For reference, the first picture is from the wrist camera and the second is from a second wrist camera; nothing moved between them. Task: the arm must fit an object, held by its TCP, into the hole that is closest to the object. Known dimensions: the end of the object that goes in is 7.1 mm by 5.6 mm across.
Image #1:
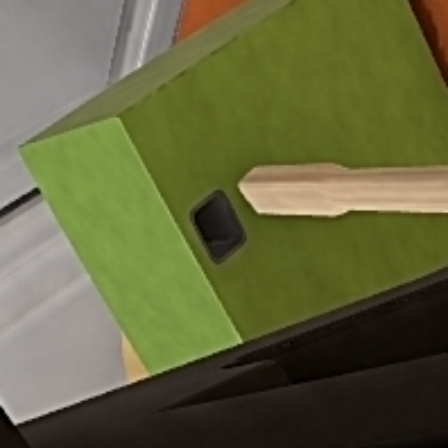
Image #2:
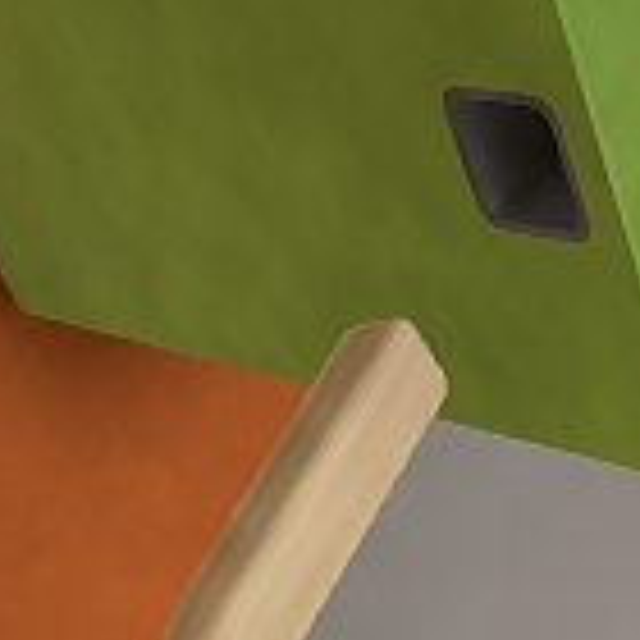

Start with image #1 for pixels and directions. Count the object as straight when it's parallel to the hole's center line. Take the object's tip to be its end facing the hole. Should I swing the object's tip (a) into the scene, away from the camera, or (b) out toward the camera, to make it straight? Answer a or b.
b

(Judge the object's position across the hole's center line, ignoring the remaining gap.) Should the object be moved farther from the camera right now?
Yes

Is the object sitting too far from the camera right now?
No

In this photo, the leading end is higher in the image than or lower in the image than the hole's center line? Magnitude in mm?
Higher, 5.4 mm

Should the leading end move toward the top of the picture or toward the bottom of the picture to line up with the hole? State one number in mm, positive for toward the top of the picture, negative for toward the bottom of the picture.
-5.4

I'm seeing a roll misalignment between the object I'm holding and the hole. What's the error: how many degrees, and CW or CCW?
10° CCW

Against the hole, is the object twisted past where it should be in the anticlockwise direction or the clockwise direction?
anticlockwise
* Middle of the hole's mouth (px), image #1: (218, 226)
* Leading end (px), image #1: (255, 190)
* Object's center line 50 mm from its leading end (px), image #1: (421, 189)
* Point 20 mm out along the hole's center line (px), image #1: (291, 216)
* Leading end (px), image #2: (402, 352)
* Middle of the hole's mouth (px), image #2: (516, 165)
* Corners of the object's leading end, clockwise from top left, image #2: (344, 319), (410, 305), (459, 384), (395, 395)
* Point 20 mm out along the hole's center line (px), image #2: (323, 351)
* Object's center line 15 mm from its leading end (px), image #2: (308, 508)
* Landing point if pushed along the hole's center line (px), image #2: (527, 229)
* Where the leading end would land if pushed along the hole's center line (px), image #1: (208, 198)

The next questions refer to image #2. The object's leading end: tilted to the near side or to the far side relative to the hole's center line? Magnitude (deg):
Far side, 11°
